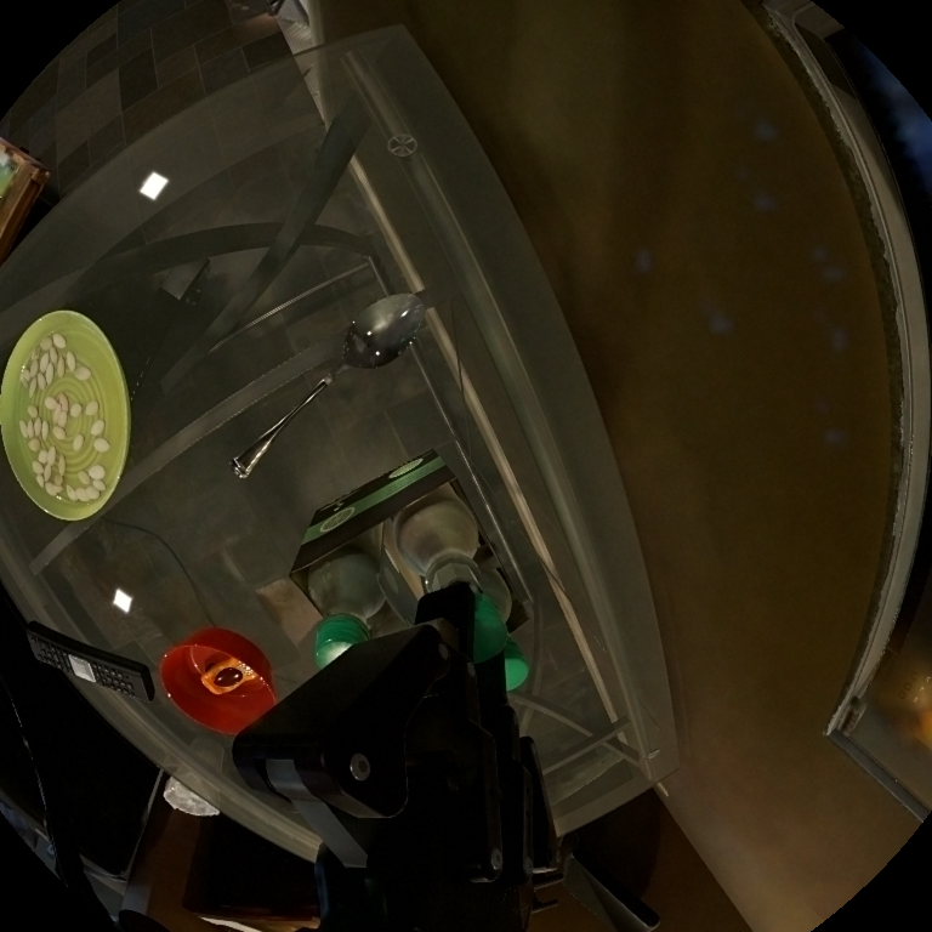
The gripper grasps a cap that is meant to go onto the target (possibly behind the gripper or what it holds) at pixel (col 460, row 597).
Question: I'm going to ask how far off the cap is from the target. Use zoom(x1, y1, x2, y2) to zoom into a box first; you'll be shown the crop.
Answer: zoom(390, 540, 520, 670)
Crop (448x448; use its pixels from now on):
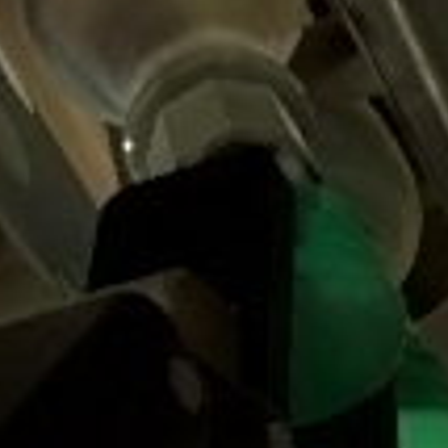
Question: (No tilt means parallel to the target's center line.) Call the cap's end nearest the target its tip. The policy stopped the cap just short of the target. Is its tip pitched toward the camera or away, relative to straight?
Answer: Its tip is pitched toward the camera.
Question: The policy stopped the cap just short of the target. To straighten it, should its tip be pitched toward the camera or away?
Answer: Its tip should be pitched away from the camera.
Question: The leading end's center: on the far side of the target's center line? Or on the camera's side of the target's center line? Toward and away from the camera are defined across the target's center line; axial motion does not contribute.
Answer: far side
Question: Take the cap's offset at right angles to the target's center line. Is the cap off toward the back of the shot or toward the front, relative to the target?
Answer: Toward the back
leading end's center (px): (270, 264)
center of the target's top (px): (243, 198)
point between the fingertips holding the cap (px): (245, 267)
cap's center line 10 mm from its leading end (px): (289, 316)
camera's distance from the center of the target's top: 17.4 cm
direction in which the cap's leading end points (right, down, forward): [-0.22, -0.30, 0.93]
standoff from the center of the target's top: 8.4 mm
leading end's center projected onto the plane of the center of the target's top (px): (255, 226)
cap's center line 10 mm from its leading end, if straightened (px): (289, 311)
